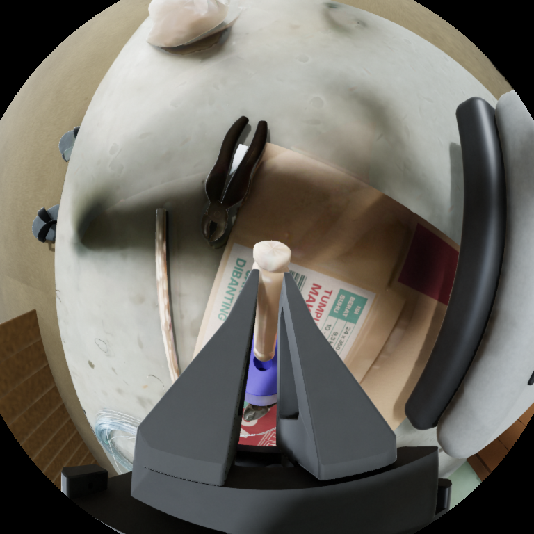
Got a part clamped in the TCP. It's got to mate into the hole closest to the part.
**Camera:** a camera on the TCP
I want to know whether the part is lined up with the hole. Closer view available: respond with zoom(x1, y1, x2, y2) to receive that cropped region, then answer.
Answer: zoom(230, 280, 340, 390)
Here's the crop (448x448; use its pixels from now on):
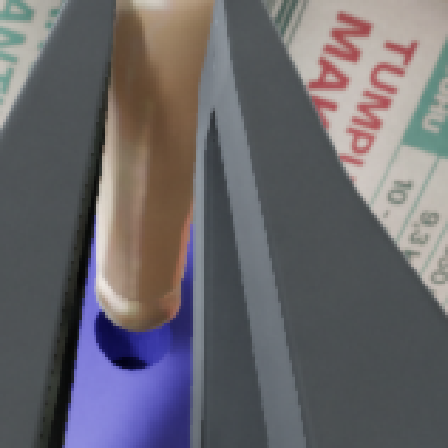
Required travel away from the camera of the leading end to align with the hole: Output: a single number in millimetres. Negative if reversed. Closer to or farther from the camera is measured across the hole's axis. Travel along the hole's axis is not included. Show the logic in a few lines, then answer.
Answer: Leading end at (137, 296), hole at (132, 333)
Gap along the axis ≈ 32.3 mm
Pushed straight in, it lands at (133, 356)
Its miss has a component of 22.9 px closer to the camera
Scale that way ≈ 4.46 px/mm
Offset = 22.9 / 4.46 = 5.1 mm
Answer: 5.1
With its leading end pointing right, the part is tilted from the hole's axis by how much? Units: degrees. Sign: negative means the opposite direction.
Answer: -1
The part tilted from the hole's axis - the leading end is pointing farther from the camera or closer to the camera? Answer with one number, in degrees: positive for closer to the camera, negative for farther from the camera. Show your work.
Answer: Leading end at (137, 296)
50 mm back along its center line: (154, 88)
If it were straight, that would be at (147, 136)
The difference has a component of 51.0 px farther from the camera
At about 6.47 px/mm, that's 51.0 / 6.47 = 7.9 mm
Its back end leans asin(7.9 / 50) = 9° that way, so its leading end points closer to the camera
Answer: 9
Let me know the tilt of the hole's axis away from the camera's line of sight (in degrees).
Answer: 21°
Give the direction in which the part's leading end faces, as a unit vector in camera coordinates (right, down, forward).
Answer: [-0.05, 0.82, 0.57]
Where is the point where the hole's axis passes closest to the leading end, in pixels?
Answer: (136, 269)
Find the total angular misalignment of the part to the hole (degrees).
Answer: 9°
